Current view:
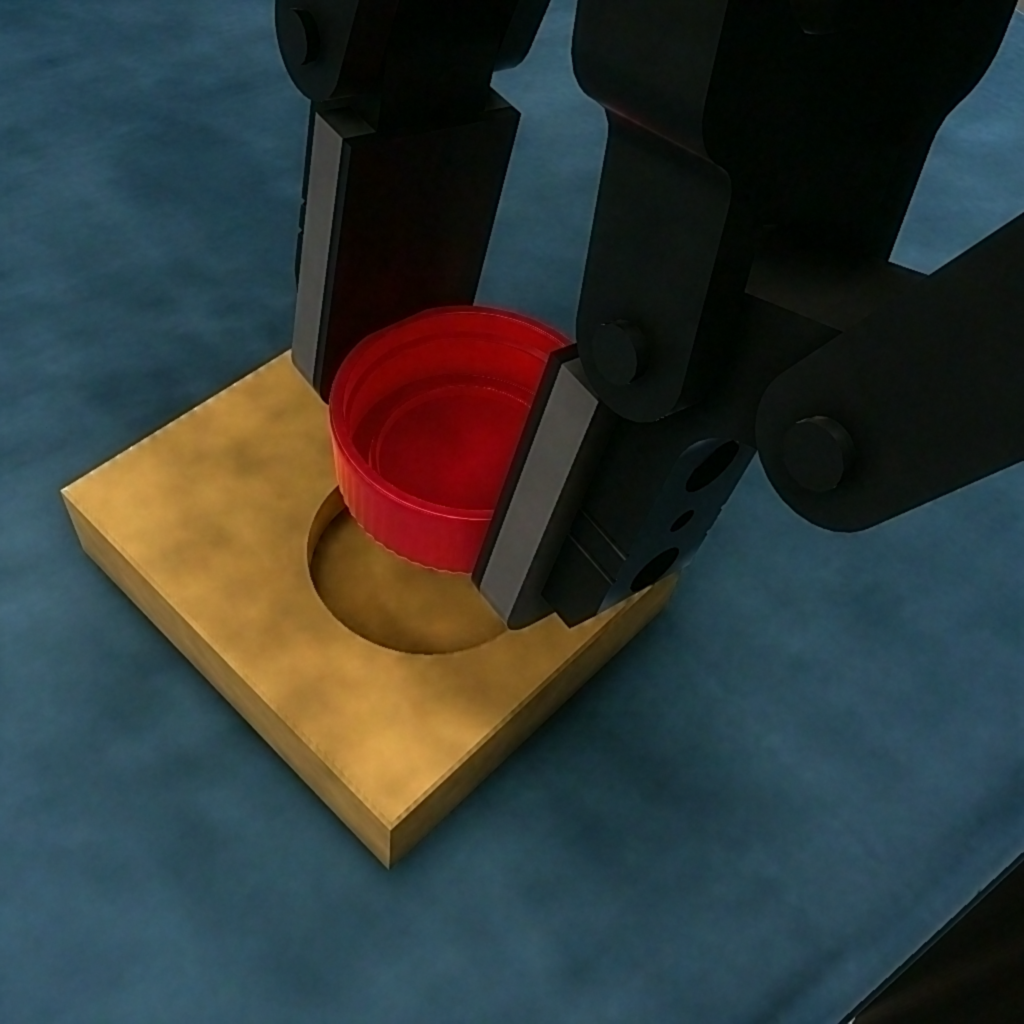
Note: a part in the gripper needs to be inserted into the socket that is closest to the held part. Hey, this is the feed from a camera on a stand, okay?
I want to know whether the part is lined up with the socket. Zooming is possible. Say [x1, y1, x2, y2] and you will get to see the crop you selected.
[190, 310, 780, 900]
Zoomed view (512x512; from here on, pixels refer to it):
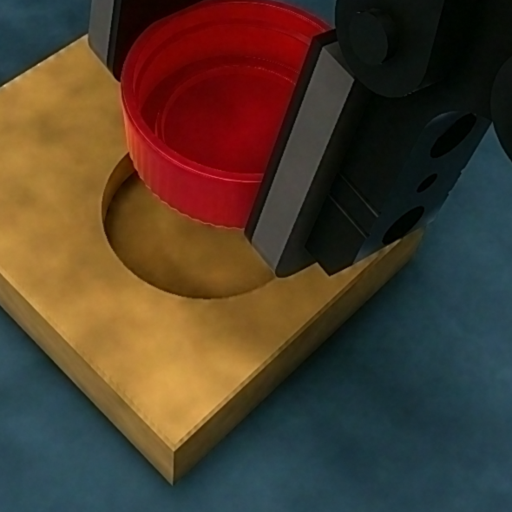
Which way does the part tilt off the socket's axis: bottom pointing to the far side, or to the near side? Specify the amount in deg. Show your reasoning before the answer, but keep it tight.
Bottom at x=240, y=138
10 mm back along its center line: x=245, y=92
If it were straight, that would be at x=245, y=93
The difference has a component of 0.7 px to the far side
At about 5.72 px/mm, that's 0.7 / 5.72 = 0.1 mm
Its top leans asin(0.1 / 10) = 1° that way, so its bottom points to the near side
=> 1° to the near side
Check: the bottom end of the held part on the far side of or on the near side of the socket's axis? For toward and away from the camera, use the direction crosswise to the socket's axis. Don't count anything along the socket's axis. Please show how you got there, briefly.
Bottom at x=240, y=138, socket at x=206, y=206
Gap along the axis ≈ 30.2 mm
Pushed straight in, it lands at x=228, y=247
Its miss has a component of 38.7 px to the near side
Scale that way ≈ 4.98 px/mm
Offset = 38.7 / 4.98 = 7.8 mm
=> near side
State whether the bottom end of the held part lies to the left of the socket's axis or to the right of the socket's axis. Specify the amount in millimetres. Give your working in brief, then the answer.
Bottom at x=240, y=138, socket at x=206, y=206
Gap along the axis ≈ 30.2 mm
Pushed straight in, it lands at x=228, y=247
Its miss has a component of 25.4 px right
Scale that way ≈ 5.88 px/mm
Offset = 25.4 / 5.88 = 4.3 mm
=> 4.3 mm right
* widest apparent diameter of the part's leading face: 225 px
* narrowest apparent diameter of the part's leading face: 177 px
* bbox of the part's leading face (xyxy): [126, 55, 351, 233]
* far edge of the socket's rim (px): x=214, y=125
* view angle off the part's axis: 38°
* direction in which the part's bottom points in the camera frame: [-0.10, 0.58, 0.81]
